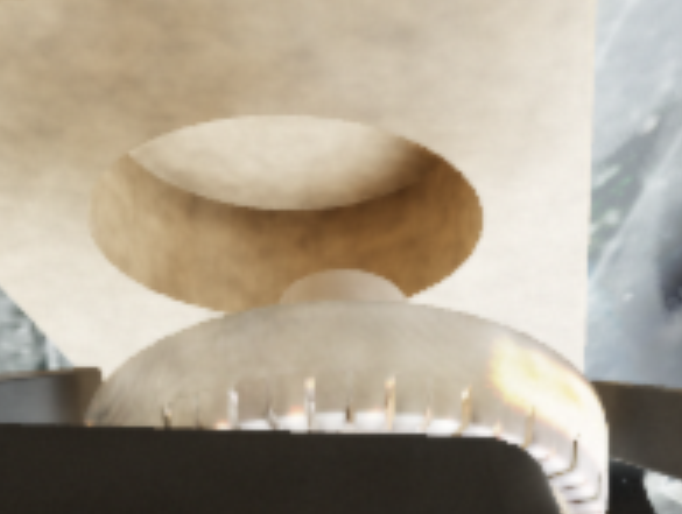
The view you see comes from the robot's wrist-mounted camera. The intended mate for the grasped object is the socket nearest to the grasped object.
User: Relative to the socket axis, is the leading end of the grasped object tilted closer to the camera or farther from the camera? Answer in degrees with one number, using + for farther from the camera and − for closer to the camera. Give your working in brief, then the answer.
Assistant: If it were straight, the grasped object would be seen about 63° from end-on
It's seen about 54° from end-on
Its rear end leans 63 - 54 = 9° closer to the camera, so its leading end points farther from the camera
Answer: 9
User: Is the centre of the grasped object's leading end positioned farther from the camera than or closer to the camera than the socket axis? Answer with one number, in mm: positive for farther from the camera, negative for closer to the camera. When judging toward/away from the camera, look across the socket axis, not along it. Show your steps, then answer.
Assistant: Leading end at (342, 306), socket at (286, 232)
Gap along the axis ≈ 13.4 mm
Pushed straight in, it lands at (341, 228)
Its miss has a component of 3.9 px closer to the camera
Scale that way ≈ 3.29 px/mm
Offset = 3.9 / 3.29 = 1.2 mm
Answer: -1.2
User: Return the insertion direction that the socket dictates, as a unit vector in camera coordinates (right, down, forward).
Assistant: [-0.01, -0.89, 0.45]
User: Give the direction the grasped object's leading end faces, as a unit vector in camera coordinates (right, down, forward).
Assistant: [-0.01, -0.81, 0.59]
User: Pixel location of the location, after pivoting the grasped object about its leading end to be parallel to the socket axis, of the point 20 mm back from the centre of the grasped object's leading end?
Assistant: (343, 433)
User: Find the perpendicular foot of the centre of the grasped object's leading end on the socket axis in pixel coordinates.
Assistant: (285, 309)
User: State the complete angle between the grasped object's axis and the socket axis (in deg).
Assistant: 9°
